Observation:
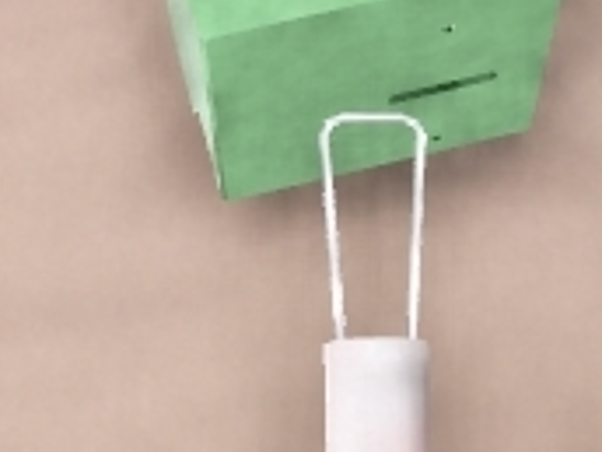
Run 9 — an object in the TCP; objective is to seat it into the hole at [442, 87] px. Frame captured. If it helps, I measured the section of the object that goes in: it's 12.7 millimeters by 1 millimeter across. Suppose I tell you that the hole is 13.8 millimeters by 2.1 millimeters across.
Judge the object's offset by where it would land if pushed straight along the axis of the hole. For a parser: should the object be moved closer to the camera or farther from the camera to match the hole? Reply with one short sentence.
It should be moved farther from the camera.
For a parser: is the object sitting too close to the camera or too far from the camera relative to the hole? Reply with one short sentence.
It is too close to the camera.
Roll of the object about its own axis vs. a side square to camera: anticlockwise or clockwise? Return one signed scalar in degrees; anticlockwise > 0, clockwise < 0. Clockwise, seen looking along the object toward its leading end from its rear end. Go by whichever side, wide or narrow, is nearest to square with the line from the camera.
-4
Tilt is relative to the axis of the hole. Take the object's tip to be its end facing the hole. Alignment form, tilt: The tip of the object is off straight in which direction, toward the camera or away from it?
The tip is off straight by 7° toward the camera.
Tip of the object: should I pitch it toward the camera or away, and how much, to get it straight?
Away, 7°
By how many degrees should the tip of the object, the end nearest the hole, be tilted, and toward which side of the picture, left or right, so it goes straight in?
15° to the left
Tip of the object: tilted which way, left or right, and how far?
15° to the right
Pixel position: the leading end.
(371, 112)
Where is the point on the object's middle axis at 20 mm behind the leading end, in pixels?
(375, 274)
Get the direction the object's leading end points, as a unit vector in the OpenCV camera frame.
[-0.02, -0.98, 0.20]
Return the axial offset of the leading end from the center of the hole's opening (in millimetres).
2.0
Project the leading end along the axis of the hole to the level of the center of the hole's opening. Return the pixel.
(367, 98)
